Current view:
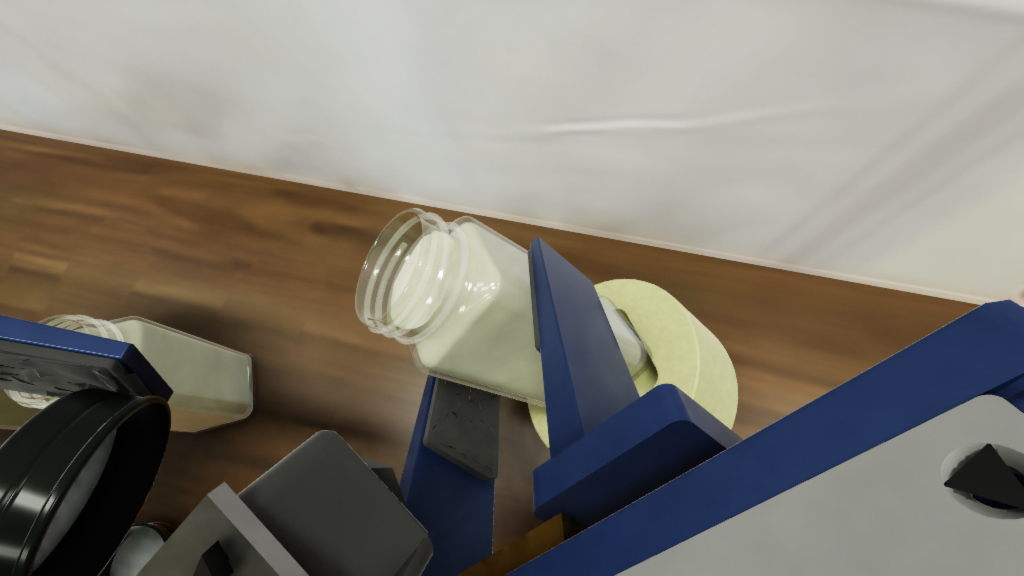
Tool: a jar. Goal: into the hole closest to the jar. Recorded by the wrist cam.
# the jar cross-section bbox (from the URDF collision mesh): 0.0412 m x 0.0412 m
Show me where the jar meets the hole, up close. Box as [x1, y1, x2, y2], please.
[330, 40, 800, 510]
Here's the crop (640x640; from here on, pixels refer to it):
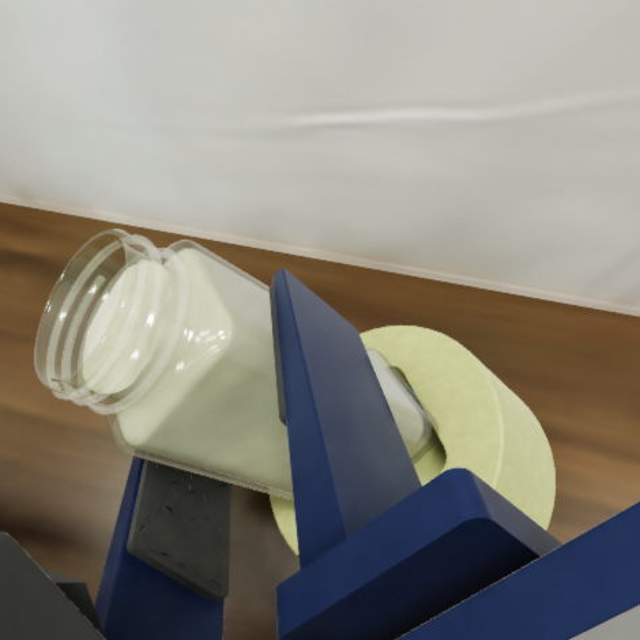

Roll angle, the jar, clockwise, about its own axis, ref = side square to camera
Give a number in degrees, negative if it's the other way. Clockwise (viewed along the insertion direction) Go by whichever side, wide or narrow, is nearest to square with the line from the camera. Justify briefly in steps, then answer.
Across its leading end, its midline runs from (316, 473) to (407, 384)
Square to the camera, that would run from (334, 492) to (386, 369)
So it's rolled about 28° clockwise
Answer: 28

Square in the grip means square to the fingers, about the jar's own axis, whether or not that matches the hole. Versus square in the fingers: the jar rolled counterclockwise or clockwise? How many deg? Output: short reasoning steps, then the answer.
Across its leading end, its midline runs from (316, 473) to (407, 384)
Square in the fingers, that would run from (313, 466) to (412, 390)
So it's rolled about 7° counterclockwise
Answer: Counterclockwise, 7 degrees

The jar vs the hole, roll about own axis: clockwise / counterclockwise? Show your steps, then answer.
Across its leading end, its midline runs from (316, 473) to (407, 384)
Matched to the hole, that would run from (312, 465) to (412, 391)
So it's rolled about 8° counterclockwise
Answer: Counterclockwise

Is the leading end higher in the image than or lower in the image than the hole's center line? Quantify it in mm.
Higher, 2.5 mm

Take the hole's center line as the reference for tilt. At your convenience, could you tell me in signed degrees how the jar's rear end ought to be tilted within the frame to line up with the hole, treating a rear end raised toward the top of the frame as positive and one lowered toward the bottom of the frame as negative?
+4°

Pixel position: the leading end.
(360, 430)

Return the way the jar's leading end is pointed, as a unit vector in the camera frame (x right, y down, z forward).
[0.70, 0.35, 0.62]

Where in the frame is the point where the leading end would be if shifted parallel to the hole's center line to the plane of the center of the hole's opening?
(372, 437)

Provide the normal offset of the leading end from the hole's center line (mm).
2.5 mm
